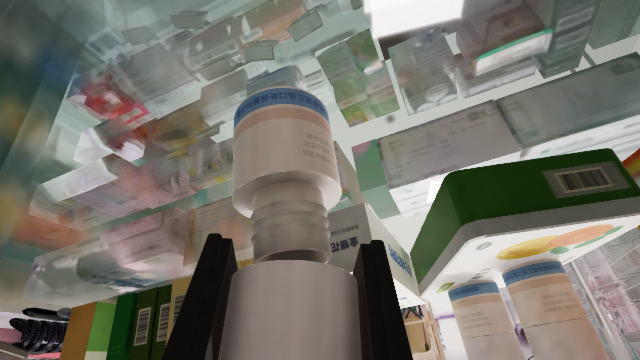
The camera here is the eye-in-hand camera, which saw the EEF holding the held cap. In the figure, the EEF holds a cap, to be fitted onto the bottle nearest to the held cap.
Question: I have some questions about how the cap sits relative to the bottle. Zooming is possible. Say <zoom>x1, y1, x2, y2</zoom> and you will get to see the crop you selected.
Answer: <zoom>180, 150, 390, 360</zoom>
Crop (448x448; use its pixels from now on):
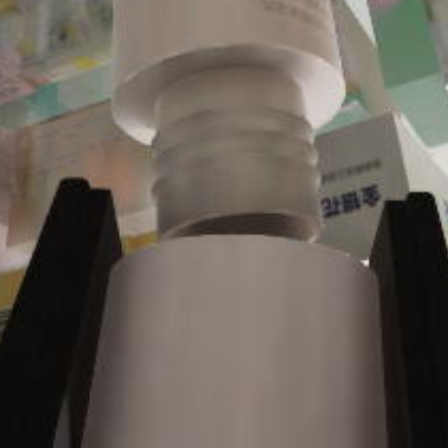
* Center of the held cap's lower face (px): [245, 284]
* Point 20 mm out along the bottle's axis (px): [252, 376]
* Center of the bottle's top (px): [241, 239]
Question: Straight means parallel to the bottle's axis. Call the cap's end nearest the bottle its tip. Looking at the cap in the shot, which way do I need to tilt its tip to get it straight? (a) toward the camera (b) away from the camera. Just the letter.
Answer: a
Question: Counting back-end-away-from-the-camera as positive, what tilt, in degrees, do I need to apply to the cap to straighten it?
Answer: 4 degrees
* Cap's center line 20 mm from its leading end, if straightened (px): [257, 430]
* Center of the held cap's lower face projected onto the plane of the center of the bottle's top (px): [241, 239]
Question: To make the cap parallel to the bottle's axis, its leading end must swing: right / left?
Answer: Left
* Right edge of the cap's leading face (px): [377, 286]
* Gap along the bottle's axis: 7.0 mm
